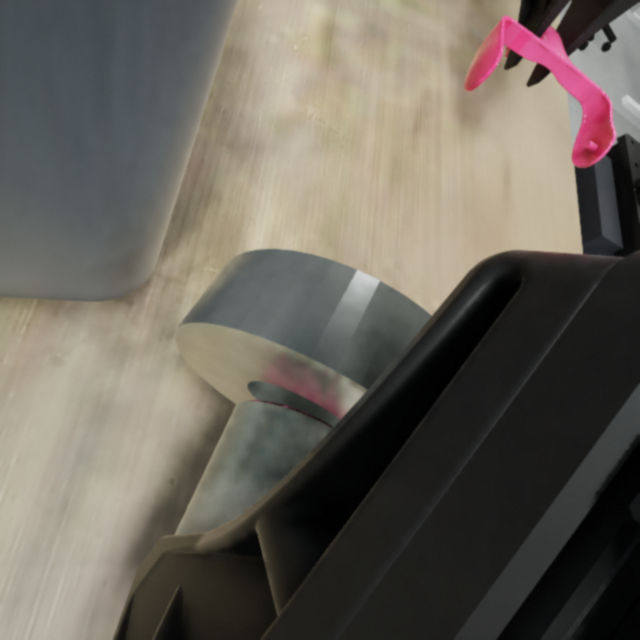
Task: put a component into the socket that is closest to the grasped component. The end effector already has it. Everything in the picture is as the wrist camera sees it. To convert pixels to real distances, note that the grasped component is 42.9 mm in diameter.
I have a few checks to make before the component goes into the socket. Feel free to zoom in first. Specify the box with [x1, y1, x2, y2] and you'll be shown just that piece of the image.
[200, 350, 380, 530]
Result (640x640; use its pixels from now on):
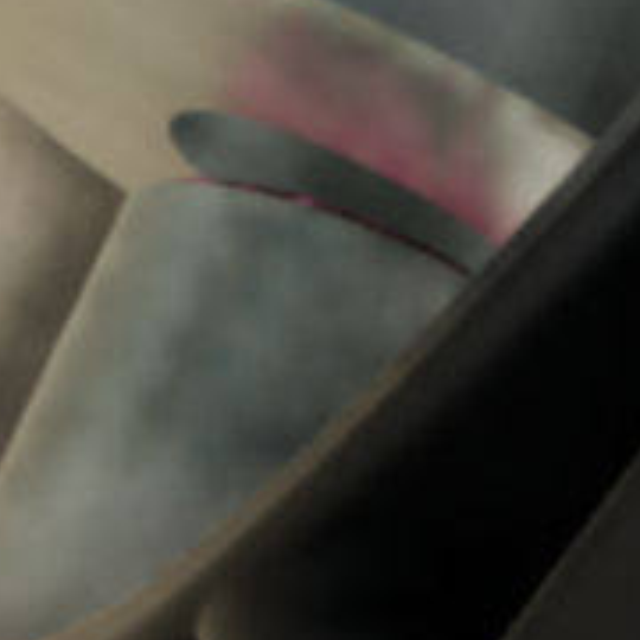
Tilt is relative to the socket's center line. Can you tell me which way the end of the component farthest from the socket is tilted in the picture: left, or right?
Right
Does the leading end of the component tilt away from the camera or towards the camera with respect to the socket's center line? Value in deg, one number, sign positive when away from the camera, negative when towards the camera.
4
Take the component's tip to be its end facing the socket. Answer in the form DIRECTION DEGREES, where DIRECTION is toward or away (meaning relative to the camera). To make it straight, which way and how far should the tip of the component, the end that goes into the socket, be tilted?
toward 4
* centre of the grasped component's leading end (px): (334, 275)
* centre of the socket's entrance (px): (360, 230)
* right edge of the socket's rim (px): (556, 335)
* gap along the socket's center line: 5 mm
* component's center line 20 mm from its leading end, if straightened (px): (232, 474)
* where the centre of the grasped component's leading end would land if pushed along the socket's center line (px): (358, 229)
